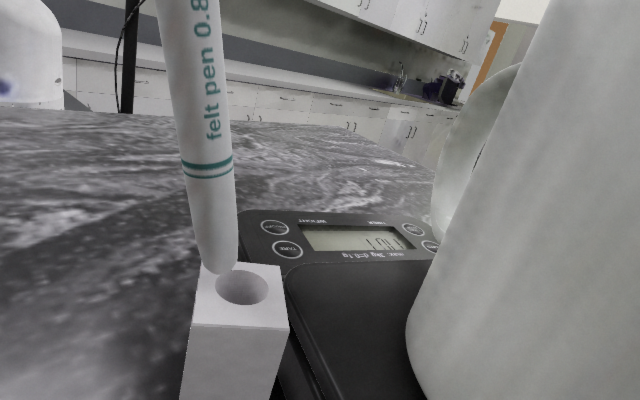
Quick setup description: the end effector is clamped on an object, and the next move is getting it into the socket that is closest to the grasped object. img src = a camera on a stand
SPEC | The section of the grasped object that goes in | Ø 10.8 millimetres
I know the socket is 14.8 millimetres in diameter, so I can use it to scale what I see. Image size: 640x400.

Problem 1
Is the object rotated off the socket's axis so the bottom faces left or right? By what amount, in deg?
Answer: Right, 13°
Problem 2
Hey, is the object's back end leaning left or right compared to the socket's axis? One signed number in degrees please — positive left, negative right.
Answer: 13
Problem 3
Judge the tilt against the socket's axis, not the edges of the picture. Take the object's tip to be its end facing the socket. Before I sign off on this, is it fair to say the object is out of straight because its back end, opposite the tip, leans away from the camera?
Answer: No
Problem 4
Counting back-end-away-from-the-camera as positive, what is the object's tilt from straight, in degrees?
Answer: -6 degrees
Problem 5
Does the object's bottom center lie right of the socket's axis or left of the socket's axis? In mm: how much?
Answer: Left, 6.5 mm
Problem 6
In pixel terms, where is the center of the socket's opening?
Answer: (242,286)
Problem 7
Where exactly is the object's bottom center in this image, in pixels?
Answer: (221,268)
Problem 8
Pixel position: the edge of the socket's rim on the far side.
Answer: (245,270)
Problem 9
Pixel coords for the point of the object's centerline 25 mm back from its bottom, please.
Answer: (211,185)
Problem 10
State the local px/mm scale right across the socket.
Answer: 3.7
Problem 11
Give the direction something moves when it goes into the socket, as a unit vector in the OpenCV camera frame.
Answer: [-0.26, 0.88, 0.39]
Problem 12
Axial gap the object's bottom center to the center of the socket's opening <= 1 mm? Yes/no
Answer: No
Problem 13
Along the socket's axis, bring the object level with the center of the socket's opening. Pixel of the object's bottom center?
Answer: (218,284)
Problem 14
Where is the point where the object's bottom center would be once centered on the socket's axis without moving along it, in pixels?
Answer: (245,271)
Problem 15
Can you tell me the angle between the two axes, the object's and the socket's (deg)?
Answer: 14°
